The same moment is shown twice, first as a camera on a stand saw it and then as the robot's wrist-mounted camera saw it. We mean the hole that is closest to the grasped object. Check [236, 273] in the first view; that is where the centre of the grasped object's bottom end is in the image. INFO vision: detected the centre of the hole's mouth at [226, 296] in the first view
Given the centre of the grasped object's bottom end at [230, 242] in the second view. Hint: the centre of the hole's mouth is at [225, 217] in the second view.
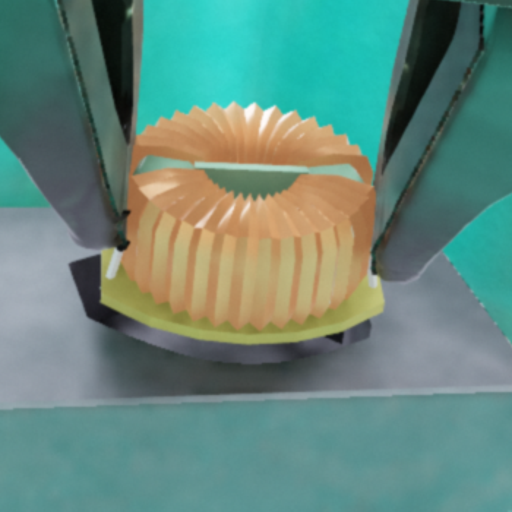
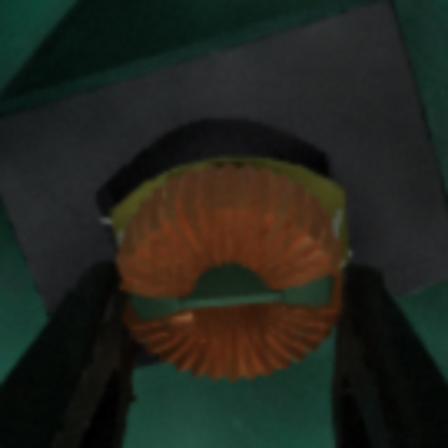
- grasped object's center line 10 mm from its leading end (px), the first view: [244, 203]
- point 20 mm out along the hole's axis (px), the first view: [247, 145]
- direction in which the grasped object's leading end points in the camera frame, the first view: [-0.12, 0.86, 0.50]
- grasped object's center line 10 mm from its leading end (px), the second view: [227, 280]
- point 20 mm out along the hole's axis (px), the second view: [223, 272]
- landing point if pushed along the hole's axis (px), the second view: [230, 230]
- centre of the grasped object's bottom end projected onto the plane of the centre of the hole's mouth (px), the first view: [231, 306]
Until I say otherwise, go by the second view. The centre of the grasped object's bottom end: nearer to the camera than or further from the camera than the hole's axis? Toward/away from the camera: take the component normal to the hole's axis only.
further
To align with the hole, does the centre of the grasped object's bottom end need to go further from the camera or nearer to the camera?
nearer
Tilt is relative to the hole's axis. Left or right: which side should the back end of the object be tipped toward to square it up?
Right
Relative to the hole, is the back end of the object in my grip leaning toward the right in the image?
No
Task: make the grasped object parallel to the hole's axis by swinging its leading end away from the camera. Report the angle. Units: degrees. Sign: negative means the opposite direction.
9
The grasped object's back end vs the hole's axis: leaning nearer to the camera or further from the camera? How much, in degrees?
further, 9 degrees
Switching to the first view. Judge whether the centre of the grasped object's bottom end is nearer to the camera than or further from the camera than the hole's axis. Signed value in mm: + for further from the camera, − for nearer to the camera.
-2
